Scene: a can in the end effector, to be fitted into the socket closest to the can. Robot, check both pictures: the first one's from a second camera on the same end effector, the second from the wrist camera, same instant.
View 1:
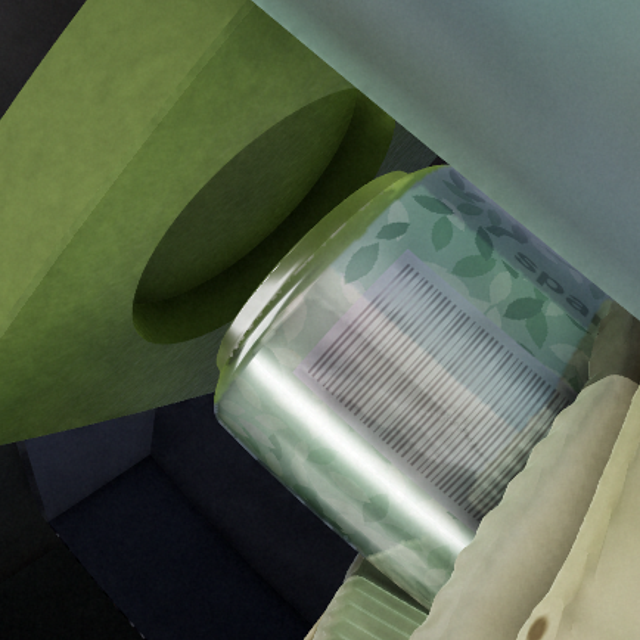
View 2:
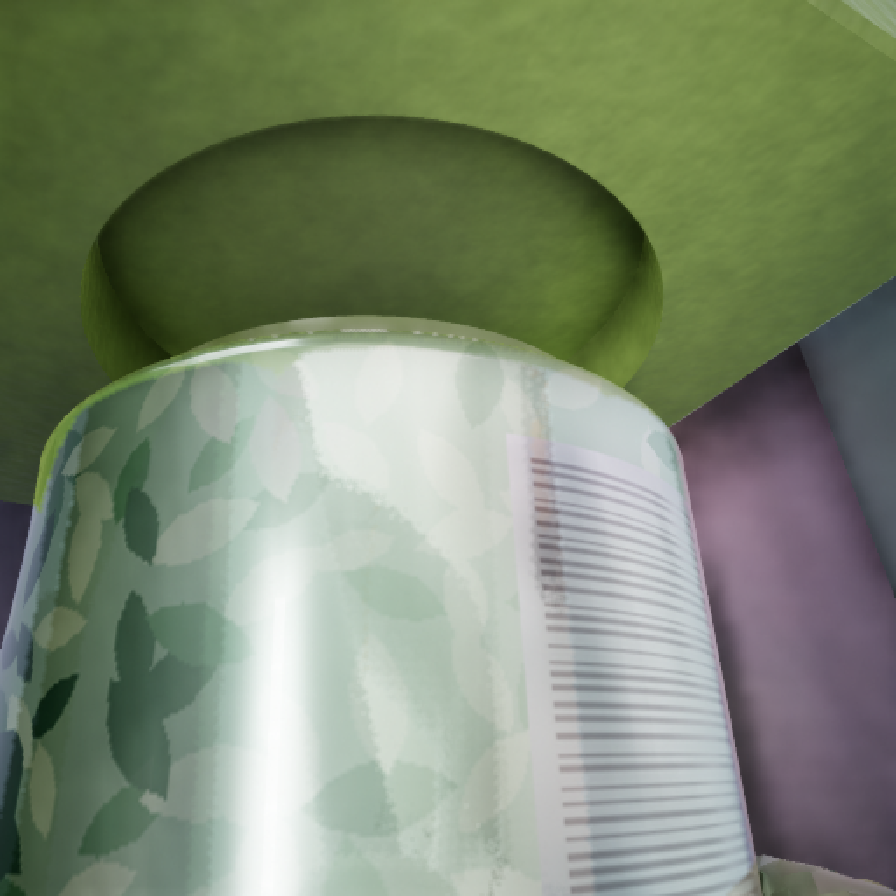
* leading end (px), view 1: (312, 271)
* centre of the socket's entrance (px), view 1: (273, 225)
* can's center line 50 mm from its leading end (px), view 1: (513, 448)
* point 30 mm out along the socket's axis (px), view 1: (384, 334)
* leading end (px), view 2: (374, 440)
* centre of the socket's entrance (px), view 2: (382, 355)
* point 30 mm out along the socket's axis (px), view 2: (390, 593)
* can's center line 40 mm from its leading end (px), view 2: (374, 834)
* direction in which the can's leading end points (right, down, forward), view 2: [-0.04, -0.91, 0.42]
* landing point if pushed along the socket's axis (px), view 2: (372, 354)
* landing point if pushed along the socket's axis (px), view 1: (271, 229)

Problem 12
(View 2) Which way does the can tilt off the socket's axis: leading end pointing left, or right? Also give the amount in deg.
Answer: right, 1.3°

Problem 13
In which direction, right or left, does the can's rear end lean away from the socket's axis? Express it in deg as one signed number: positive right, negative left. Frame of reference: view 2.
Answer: -1.3

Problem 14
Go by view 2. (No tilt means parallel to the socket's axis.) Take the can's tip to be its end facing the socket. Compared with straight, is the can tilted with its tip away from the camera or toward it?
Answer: It's tilted with its tip toward the camera.

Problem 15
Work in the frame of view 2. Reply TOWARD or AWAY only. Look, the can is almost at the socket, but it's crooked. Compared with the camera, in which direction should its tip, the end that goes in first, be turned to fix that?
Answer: AWAY

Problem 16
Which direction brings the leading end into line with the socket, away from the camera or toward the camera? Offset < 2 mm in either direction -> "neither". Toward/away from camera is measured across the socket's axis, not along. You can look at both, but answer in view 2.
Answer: neither
